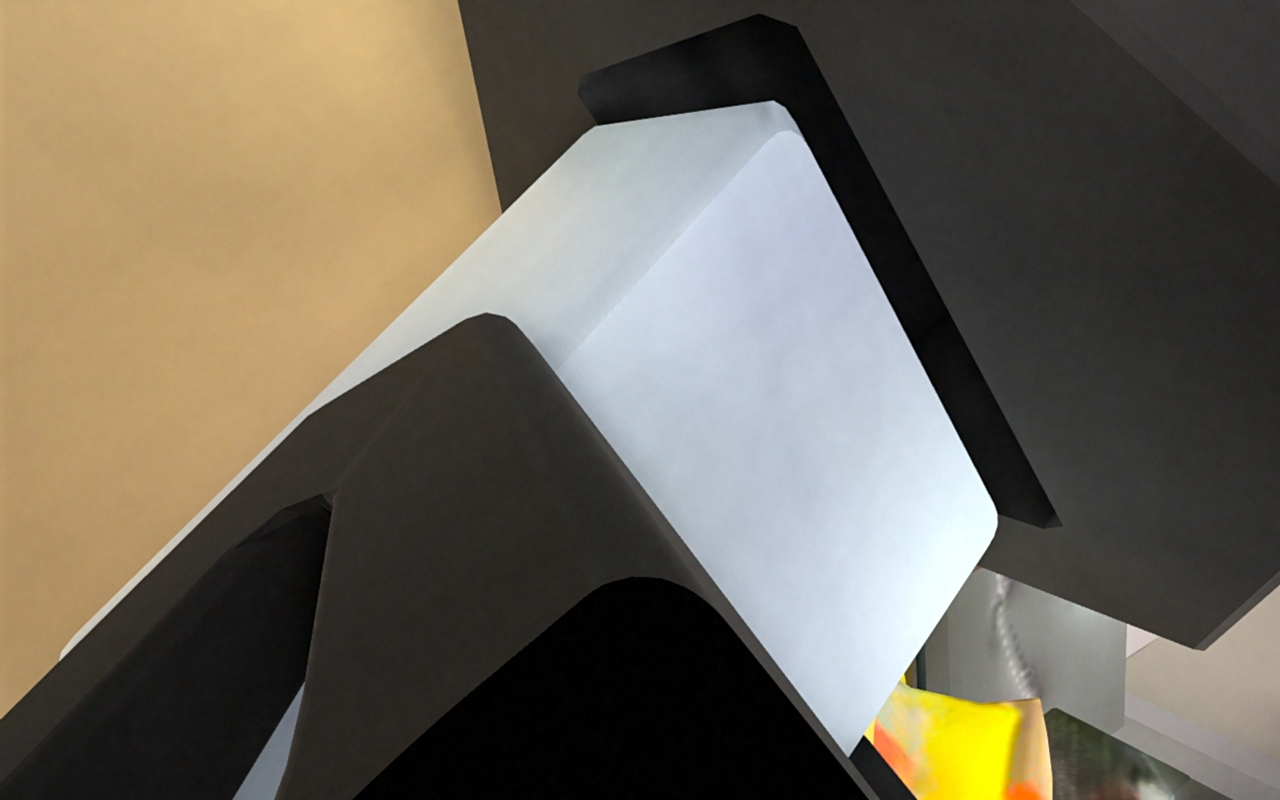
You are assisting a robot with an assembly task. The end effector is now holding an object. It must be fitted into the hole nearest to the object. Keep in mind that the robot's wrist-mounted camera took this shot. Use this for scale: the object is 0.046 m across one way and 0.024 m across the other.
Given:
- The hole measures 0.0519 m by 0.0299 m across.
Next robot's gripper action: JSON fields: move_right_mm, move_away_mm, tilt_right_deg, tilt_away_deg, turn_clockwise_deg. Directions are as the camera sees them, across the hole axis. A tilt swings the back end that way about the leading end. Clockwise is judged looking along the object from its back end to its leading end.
{"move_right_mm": -0.6, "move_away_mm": 0.2, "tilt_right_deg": -2, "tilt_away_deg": 2, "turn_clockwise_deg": -4}

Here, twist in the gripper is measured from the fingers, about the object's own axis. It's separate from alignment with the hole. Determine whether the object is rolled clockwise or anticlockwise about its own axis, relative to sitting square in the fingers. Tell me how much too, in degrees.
0 degrees
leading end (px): (815, 319)
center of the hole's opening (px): (816, 307)
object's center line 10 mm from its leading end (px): (747, 401)
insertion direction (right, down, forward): [0.66, -0.71, 0.26]
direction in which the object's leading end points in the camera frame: [0.63, -0.72, 0.29]
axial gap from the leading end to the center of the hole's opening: 1.1 mm
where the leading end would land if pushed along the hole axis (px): (822, 311)
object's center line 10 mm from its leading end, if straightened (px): (743, 400)
